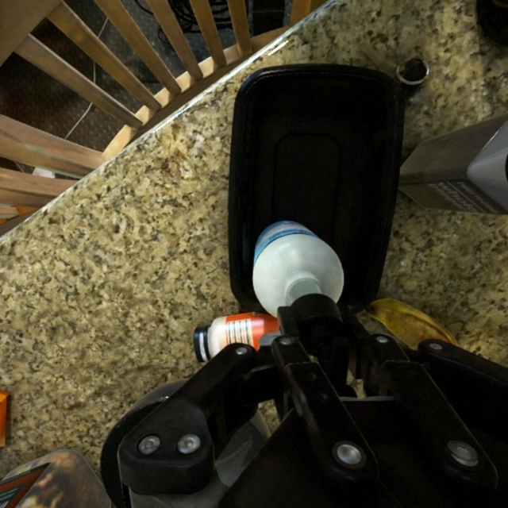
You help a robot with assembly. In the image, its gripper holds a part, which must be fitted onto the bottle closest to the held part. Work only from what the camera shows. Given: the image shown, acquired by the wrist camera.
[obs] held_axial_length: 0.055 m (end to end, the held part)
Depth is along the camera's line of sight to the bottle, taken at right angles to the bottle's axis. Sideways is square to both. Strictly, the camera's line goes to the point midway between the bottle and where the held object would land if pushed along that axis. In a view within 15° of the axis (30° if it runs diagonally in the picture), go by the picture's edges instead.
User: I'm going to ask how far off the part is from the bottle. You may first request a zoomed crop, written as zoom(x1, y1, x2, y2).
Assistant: zoom(200, 230, 400, 430)
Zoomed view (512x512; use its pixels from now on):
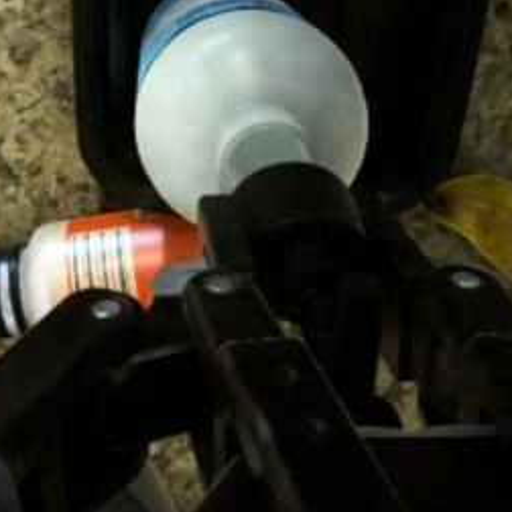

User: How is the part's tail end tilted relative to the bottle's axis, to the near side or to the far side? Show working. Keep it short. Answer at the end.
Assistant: Leading end at x=288, y=211
30 mm back along its center line: x=318, y=317
If it were straight, that would be at x=317, y=276
The difference has a component of 42.0 px to the far side
At about 5.04 px/mm, that's 42.0 / 5.04 = 8.3 mm
Its tail end leans asin(8.3 / 30) = 16° that way, so its leading end points to the near side
Answer: far side

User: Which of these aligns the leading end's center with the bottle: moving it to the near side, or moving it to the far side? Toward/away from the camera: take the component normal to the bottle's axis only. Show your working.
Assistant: Leading end at x=288, y=211, bottle at x=269, y=169
Gap along the axis ≈ 17.2 mm
Pushed straight on, it lands at x=275, y=183
Its miss has a component of 15.2 px to the far side
Scale that way ≈ 3.93 px/mm
Offset = 15.2 / 3.93 = 3.9 mm
Answer: near side

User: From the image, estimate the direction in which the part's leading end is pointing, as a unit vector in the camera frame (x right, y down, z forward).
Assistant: [-0.01, -0.48, 0.88]

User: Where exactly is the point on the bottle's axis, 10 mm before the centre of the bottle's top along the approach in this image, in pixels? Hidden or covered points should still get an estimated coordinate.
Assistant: x=276, y=184
